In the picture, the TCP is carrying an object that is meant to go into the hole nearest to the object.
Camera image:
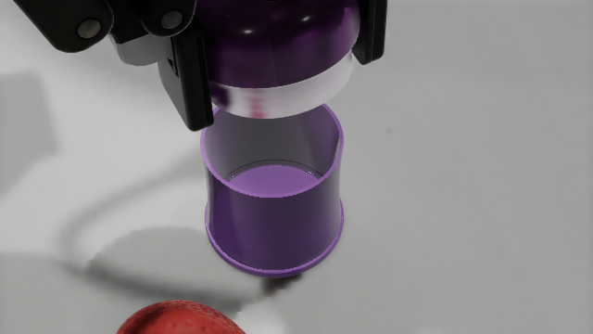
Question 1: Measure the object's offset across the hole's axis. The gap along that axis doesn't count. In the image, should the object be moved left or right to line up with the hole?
Left
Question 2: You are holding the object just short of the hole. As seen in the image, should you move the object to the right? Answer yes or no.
No
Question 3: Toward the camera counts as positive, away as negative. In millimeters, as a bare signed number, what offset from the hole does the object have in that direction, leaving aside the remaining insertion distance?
11.1
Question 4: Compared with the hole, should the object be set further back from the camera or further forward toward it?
Further back
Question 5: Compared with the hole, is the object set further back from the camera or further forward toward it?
Further forward
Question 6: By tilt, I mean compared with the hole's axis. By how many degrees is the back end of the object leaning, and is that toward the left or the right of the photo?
6.6°, toward the left.
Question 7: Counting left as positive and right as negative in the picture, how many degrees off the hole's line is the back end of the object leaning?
6.6°
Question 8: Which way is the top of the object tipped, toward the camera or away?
away
